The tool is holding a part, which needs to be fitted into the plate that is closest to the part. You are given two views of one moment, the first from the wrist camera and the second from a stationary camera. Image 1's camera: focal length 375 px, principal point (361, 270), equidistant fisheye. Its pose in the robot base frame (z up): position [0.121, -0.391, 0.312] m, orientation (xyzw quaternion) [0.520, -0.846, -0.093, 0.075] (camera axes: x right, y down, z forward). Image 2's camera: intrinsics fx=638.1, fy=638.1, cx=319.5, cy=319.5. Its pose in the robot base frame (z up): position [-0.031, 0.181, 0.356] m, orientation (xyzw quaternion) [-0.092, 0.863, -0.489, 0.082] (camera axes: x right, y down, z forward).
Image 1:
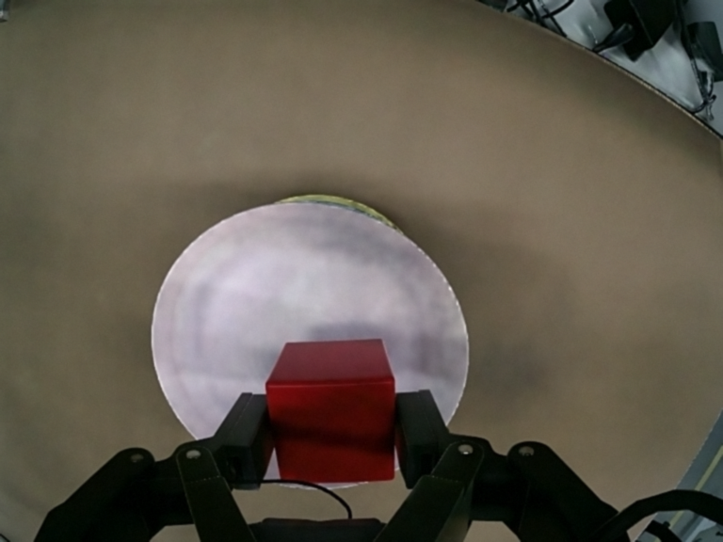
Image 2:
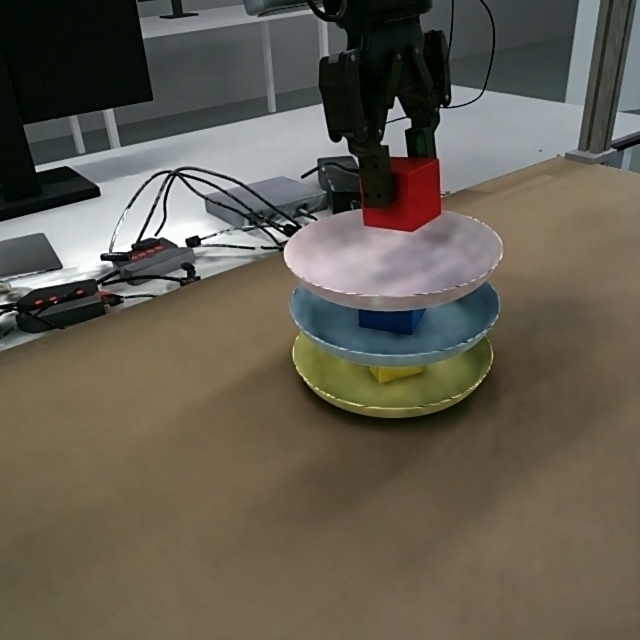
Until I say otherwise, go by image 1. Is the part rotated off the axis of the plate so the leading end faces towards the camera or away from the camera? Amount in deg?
away, 6 degrees
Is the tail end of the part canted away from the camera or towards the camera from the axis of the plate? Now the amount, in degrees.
towards, 6 degrees
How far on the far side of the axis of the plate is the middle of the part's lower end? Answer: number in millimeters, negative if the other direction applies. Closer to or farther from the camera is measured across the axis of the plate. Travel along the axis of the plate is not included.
-4
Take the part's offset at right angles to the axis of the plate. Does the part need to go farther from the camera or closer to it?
Farther from the camera, by 4 mm.
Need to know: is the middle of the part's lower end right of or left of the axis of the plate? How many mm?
right, 19 mm
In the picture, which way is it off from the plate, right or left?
right
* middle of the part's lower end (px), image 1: (336, 385)
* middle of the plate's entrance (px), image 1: (302, 371)
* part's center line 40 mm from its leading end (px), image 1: (334, 424)
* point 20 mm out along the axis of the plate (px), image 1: (297, 390)
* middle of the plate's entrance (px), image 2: (390, 245)
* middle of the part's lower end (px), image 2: (402, 221)
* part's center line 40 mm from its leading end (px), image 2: (399, 175)
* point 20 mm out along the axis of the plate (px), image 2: (390, 224)
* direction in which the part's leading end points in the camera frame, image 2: [0.12, 0.89, 0.44]
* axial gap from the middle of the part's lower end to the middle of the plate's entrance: 16 mm
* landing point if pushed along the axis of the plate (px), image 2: (402, 238)
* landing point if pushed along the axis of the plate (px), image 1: (337, 370)
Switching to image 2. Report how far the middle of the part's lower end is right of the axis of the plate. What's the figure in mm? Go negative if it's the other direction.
10
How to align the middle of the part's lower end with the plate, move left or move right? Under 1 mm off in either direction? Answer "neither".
left
